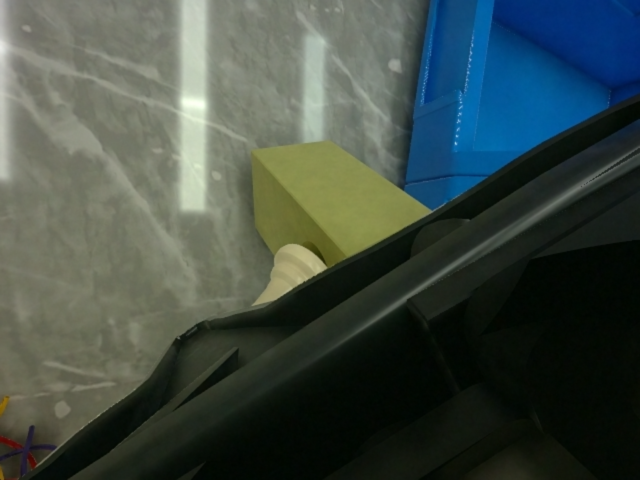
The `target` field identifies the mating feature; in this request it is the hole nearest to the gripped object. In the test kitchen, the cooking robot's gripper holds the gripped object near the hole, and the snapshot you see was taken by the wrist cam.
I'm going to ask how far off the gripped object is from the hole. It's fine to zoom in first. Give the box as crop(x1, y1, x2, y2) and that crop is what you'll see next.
crop(240, 200, 420, 380)
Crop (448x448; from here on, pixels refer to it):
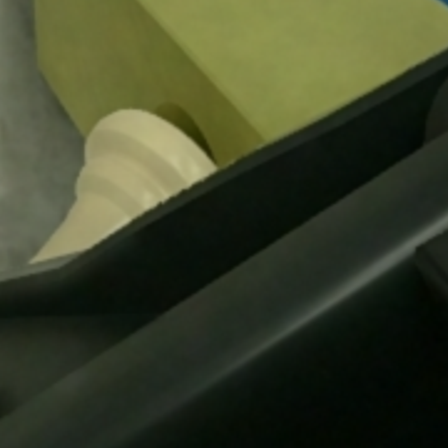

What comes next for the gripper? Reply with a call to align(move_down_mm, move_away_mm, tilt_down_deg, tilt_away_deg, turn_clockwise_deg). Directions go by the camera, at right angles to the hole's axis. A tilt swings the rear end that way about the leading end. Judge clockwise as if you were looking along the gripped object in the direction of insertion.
align(1.9, 12.1, -24, 8, 0)

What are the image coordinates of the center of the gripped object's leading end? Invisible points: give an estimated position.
(172, 181)

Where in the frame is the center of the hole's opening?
(186, 191)

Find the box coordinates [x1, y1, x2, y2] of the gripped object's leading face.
[105, 105, 245, 252]

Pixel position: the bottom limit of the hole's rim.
(212, 281)

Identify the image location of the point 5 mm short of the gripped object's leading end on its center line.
(147, 204)

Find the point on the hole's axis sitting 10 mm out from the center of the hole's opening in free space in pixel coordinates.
(124, 209)

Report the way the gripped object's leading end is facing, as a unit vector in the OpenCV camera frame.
[0.64, -0.56, 0.52]

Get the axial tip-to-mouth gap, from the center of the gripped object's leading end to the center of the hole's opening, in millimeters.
6.4 mm

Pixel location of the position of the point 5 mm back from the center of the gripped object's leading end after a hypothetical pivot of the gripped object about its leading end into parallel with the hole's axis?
(138, 191)
